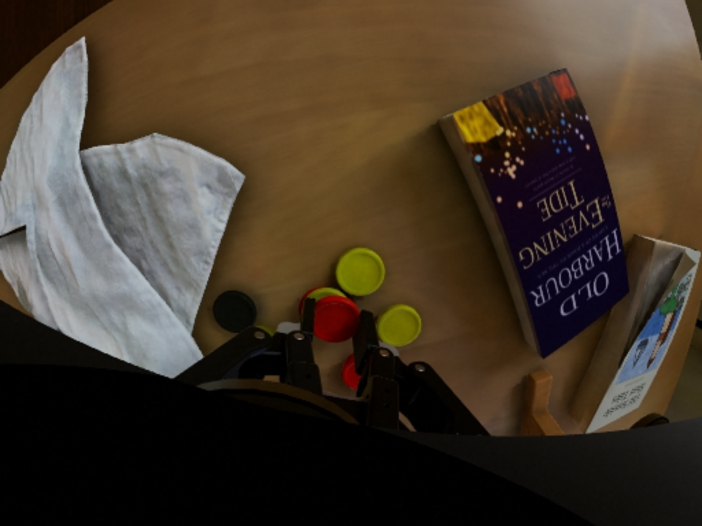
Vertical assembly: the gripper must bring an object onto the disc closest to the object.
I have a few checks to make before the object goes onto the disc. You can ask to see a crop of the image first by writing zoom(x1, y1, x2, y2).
zoom(250, 230, 390, 370)
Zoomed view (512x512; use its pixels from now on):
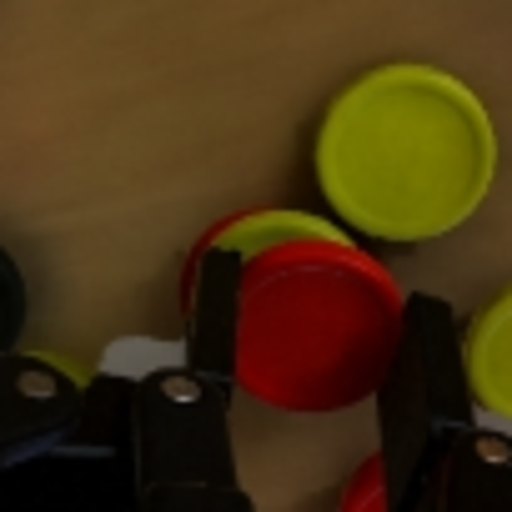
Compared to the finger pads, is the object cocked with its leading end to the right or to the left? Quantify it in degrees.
Can't tell exactly from this view: probably between 18° left and 17° right. A closer look or another angle would help.
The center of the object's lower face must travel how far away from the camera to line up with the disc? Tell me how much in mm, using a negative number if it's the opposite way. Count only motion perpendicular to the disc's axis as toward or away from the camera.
2
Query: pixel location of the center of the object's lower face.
[310, 319]
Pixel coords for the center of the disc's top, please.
[282, 303]
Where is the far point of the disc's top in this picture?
[280, 381]
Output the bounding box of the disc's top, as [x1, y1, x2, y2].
[192, 222, 371, 381]
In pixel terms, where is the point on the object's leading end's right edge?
[404, 321]
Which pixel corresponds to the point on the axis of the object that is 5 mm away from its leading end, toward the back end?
[311, 335]
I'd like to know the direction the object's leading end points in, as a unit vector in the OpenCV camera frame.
[-0.06, -0.37, 0.93]
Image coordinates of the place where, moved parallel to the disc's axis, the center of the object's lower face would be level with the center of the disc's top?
[310, 293]
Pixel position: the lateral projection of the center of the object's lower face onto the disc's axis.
[280, 330]
